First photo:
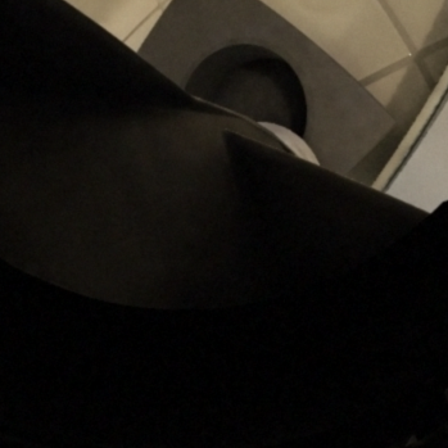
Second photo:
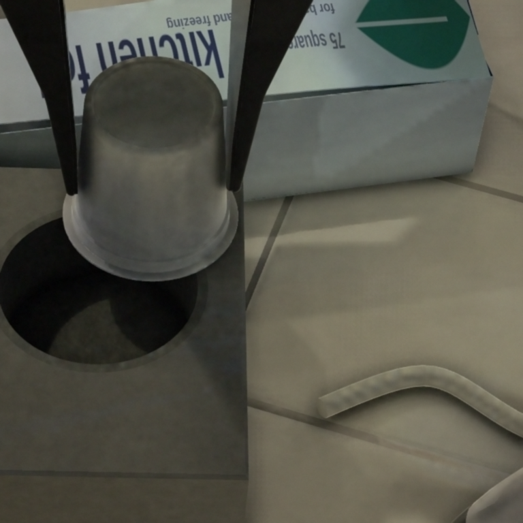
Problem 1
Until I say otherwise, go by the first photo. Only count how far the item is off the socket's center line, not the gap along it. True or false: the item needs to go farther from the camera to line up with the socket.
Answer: True
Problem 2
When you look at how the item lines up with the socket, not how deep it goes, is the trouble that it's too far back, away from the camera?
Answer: No
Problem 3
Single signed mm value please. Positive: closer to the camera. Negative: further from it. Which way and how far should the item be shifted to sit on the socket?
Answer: -4.6
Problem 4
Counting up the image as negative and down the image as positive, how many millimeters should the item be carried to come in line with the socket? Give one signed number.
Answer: -30.6 mm
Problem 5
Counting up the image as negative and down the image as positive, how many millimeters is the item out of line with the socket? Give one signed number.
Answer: +30.6 mm
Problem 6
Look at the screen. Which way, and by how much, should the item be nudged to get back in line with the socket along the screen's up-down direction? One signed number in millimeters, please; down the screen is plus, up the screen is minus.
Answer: -30.6 mm
